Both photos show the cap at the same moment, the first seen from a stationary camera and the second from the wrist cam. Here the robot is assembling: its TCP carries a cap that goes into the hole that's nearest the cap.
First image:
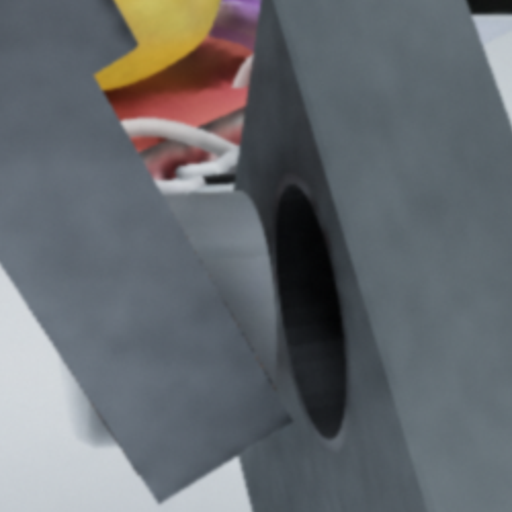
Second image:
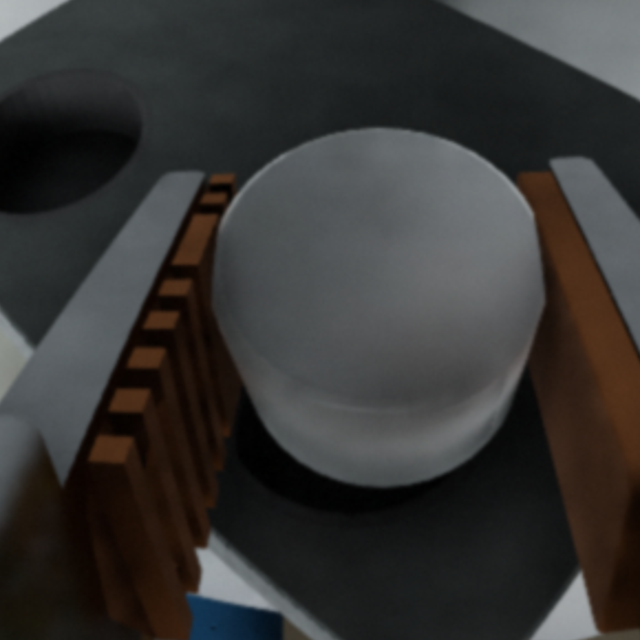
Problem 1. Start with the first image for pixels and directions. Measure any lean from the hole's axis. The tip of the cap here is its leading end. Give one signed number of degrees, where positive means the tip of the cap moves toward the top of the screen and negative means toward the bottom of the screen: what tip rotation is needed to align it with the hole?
5
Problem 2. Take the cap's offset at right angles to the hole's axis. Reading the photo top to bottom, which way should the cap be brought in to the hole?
Toward the bottom
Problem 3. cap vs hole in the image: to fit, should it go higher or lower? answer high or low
low
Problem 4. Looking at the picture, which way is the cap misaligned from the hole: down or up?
Up
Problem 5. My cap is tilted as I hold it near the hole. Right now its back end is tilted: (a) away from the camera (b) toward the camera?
b
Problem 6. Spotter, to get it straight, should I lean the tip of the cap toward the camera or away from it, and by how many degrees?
Toward the camera, 3°
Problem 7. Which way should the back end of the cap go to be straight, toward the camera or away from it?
Away from the camera, by 3°.
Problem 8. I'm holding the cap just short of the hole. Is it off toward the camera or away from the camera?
It's off away from the camera.
